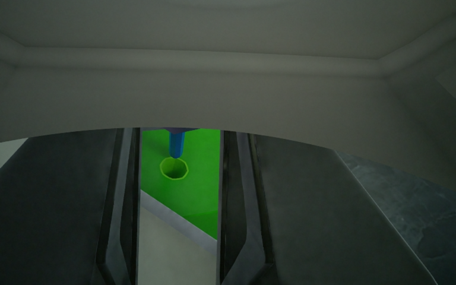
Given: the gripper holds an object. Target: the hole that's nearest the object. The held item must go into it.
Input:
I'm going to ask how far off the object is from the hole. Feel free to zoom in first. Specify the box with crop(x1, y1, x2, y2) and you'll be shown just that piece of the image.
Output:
crop(130, 100, 230, 200)
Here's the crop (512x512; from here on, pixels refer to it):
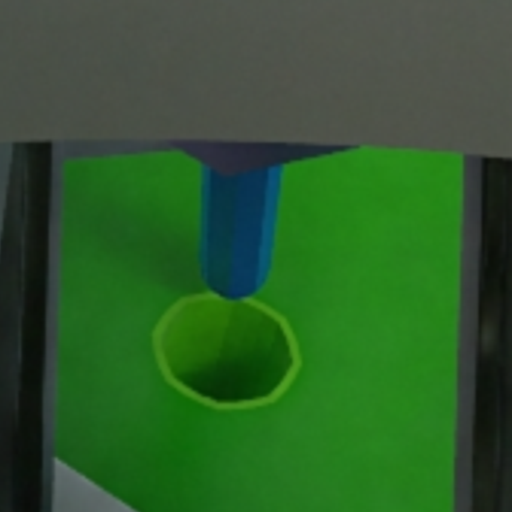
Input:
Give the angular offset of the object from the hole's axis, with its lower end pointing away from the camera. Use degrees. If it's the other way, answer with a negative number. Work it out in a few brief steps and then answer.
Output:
Lower end at x=233, y=276
20 mm back along its center line: x=240, y=185
If it were straight, that would be at x=285, y=95
The difference has a component of 82.6 px towards the camera
At about 10.79 px/mm, that's 82.6 / 10.79 = 7.7 mm
Its rear end leans asin(7.7 / 20) = 23° that way, so its lower end points away from the camera
Answer: 23
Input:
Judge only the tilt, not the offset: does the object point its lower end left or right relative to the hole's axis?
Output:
Right
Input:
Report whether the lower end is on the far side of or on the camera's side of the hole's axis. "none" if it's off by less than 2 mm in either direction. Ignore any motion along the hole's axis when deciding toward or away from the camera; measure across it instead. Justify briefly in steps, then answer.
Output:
Lower end at x=233, y=276, hole at x=227, y=349
Gap along the axis ≈ 4.0 mm
Pushed straight in, it lands at x=224, y=308
Its miss has a component of 38.4 px away from the camera
Scale that way ≈ 10.4 px/mm
Offset = 38.4 / 10.4 = 3.7 mm
Answer: Far side
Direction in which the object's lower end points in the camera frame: [-0.13, 0.33, 0.94]
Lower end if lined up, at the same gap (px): x=236, y=316
